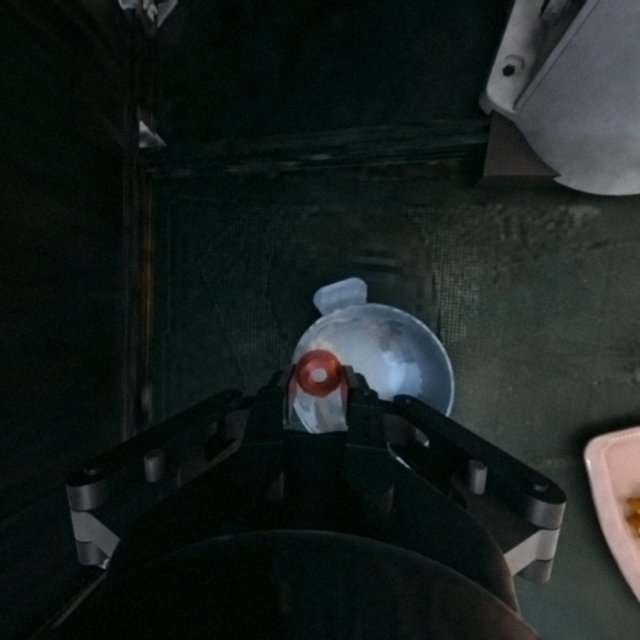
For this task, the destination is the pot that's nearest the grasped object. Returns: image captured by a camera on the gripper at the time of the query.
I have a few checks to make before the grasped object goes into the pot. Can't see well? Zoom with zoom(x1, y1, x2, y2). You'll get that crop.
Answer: zoom(120, 210, 490, 580)
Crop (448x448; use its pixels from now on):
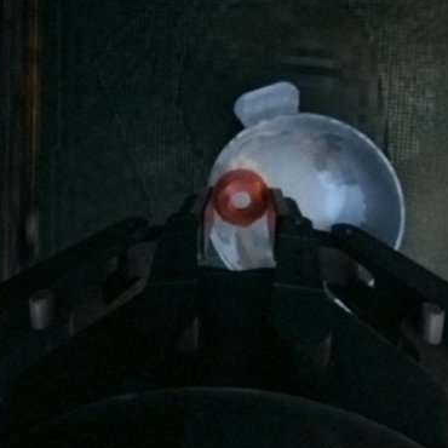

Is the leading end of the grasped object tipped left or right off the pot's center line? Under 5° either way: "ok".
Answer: Left

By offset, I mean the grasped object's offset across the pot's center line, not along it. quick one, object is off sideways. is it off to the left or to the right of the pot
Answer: to the left

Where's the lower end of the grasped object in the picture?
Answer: [241, 197]

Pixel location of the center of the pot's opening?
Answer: [297, 210]

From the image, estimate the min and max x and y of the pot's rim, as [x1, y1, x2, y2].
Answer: [207, 116, 400, 302]

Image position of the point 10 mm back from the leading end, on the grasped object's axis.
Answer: [240, 202]

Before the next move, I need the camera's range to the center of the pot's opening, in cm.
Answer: 17.2 cm

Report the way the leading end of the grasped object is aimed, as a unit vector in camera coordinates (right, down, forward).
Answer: [0.01, -0.03, 1.00]

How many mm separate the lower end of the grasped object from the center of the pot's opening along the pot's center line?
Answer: 8.7 mm

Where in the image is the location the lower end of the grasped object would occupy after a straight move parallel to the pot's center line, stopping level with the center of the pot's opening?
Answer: [243, 193]

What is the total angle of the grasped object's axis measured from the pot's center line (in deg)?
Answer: 10
